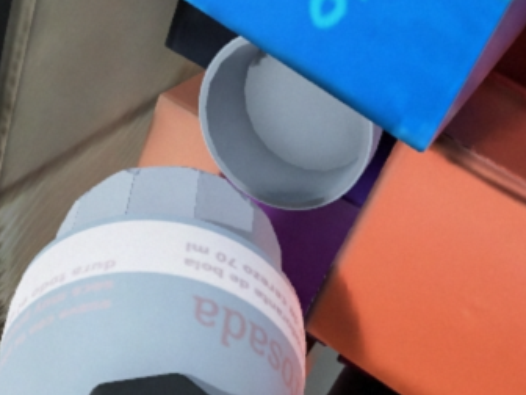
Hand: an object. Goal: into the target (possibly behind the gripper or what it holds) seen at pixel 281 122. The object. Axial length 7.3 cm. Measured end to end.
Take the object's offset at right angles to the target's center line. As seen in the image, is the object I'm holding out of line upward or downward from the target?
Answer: downward
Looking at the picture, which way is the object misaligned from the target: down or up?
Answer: Down
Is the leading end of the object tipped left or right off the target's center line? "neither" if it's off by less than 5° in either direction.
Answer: left
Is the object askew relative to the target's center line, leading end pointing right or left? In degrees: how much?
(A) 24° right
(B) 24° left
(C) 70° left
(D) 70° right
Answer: B
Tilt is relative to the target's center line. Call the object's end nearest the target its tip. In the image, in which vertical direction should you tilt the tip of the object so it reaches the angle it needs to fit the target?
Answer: Down
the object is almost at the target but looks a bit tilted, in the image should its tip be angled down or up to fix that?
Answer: its tip should be angled down.
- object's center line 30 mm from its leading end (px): [154, 361]
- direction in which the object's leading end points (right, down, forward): [0.04, -0.59, 0.81]
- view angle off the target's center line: 30°
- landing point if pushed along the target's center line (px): [303, 142]
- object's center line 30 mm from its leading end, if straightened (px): [84, 325]
